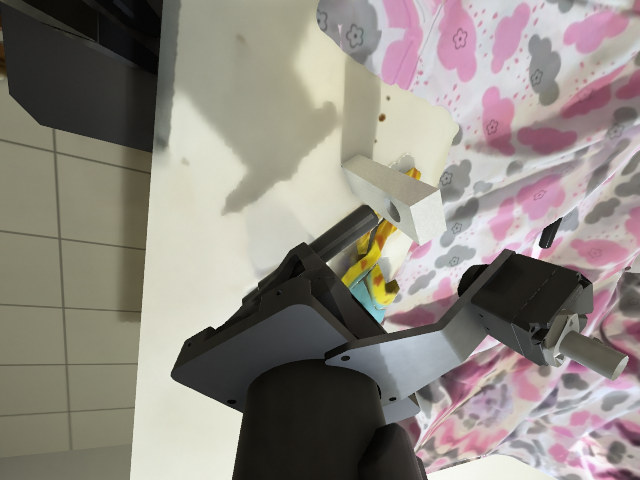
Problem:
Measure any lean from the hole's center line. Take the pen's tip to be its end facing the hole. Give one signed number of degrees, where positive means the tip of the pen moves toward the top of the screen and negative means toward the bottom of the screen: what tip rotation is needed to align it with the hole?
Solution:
-6

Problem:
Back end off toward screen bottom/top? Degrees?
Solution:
Toward screen bottom, 6°

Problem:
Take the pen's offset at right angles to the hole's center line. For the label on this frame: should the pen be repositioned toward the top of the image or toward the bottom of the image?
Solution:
Bottom

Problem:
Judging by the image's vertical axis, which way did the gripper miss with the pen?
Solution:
Up

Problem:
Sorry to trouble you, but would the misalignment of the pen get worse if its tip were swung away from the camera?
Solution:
No

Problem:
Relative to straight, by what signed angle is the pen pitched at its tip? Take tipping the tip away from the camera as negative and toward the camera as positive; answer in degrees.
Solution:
+8°

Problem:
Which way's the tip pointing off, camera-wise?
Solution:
Toward the camera.
